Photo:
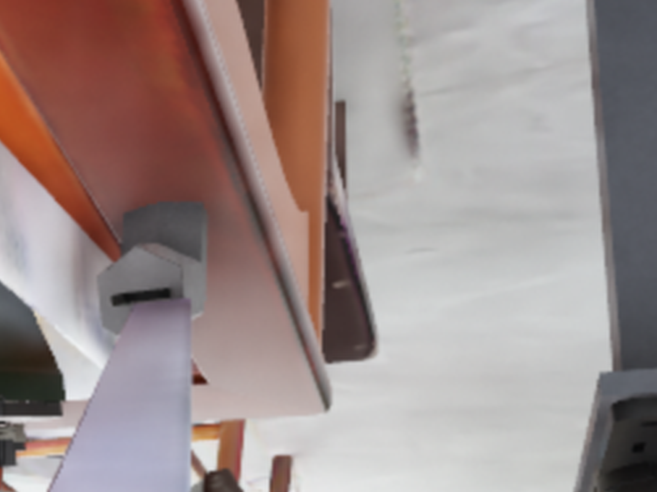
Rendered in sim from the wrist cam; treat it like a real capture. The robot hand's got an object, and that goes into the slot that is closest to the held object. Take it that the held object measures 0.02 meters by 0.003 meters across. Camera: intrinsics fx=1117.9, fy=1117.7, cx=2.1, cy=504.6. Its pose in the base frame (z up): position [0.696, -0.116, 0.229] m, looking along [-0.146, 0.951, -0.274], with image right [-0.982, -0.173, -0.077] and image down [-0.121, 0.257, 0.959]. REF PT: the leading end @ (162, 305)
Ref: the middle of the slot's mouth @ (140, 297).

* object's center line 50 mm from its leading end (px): (157, 323)
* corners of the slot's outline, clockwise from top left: (110, 294), (170, 287), (171, 300), (111, 306)
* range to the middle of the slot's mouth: 39.5 cm
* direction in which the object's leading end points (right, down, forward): [0.16, -0.28, 0.95]
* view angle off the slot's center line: 15°
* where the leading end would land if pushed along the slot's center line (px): (163, 304)
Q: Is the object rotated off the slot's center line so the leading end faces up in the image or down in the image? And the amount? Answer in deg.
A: up, 2°
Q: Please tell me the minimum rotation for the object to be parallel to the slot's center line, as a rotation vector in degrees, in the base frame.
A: [0, 7, 10]
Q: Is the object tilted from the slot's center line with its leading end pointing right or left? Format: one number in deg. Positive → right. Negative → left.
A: -12
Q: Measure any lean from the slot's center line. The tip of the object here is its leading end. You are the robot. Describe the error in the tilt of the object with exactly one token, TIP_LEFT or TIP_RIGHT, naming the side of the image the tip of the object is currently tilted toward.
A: TIP_LEFT
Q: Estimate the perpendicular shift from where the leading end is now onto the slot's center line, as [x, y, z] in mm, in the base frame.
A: [7.5, 2.8, -2.9]
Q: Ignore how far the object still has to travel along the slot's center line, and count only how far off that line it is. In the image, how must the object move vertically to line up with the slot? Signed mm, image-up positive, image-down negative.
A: +2.3 mm
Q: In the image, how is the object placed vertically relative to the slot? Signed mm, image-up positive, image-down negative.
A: -2.3 mm
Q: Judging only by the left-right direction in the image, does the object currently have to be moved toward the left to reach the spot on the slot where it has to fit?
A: Yes
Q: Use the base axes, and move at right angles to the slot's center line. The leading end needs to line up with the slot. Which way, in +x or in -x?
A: +x
